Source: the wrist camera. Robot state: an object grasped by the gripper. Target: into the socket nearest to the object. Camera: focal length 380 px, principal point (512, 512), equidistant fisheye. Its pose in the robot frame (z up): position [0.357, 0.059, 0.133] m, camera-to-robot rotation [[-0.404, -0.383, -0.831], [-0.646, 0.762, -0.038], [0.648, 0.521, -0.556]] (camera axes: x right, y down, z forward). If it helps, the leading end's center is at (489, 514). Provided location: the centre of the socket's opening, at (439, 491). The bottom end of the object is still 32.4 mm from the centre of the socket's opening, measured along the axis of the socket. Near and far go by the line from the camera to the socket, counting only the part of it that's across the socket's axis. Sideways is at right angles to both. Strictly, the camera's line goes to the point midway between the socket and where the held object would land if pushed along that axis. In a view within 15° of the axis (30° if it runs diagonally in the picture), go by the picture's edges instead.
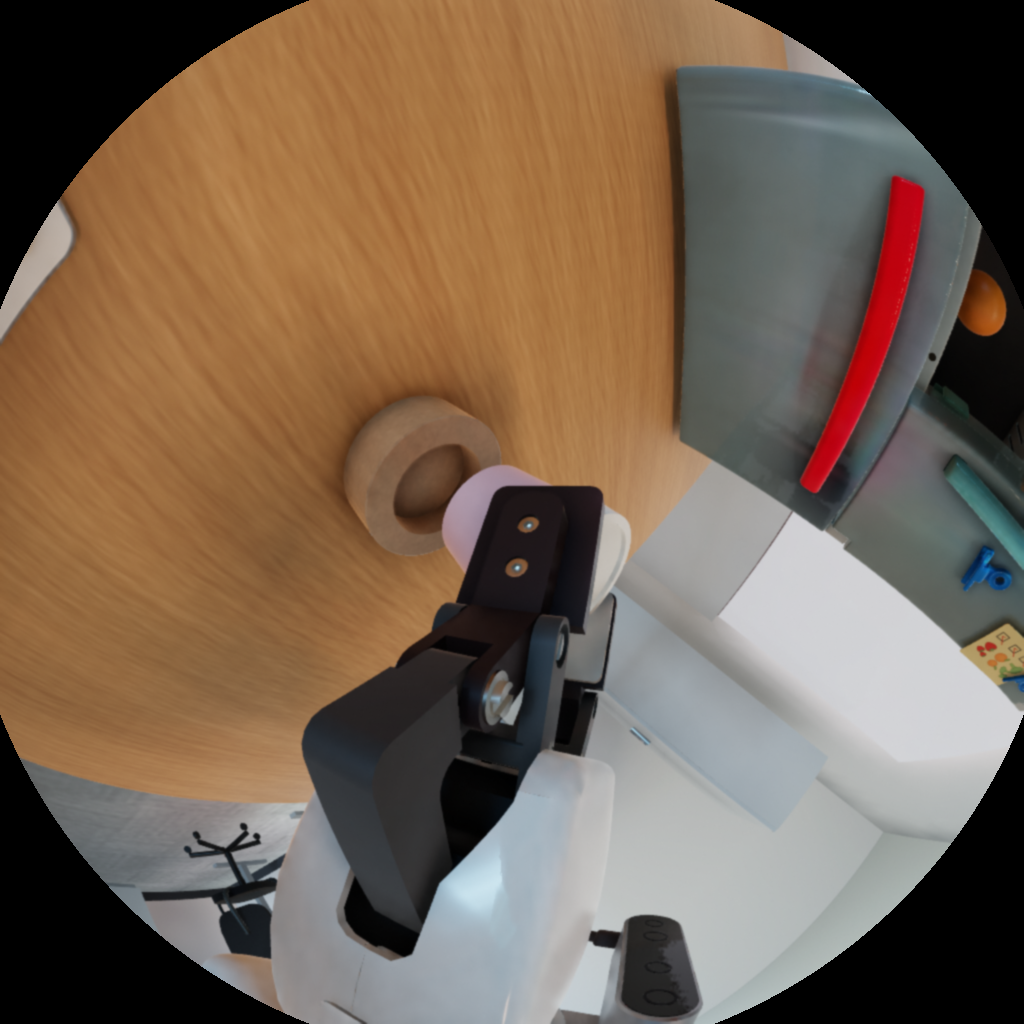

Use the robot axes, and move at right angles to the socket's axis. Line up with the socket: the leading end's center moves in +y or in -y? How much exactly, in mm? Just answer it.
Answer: 6.9 mm +y
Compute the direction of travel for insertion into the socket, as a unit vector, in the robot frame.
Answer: [0.00, 0.00, -1.00]
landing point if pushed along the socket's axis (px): (446, 477)
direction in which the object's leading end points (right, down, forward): [-0.61, -0.48, 0.63]
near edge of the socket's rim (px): (409, 465)
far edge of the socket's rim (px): (464, 512)
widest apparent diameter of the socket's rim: 103 px
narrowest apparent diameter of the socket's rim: 72 px
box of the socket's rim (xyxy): [393, 444, 481, 534]
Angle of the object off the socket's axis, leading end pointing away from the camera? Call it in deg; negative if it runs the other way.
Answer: 6
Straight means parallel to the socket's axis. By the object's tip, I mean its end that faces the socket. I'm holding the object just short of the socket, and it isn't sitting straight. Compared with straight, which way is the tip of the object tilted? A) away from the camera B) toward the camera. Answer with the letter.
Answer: A
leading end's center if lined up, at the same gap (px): (481, 529)
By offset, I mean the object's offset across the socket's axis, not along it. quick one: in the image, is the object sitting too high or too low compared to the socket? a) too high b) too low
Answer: a
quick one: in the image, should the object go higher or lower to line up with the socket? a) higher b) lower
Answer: b
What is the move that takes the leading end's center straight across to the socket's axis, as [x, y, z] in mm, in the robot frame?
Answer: [-2.5, 6.9, 0.0]
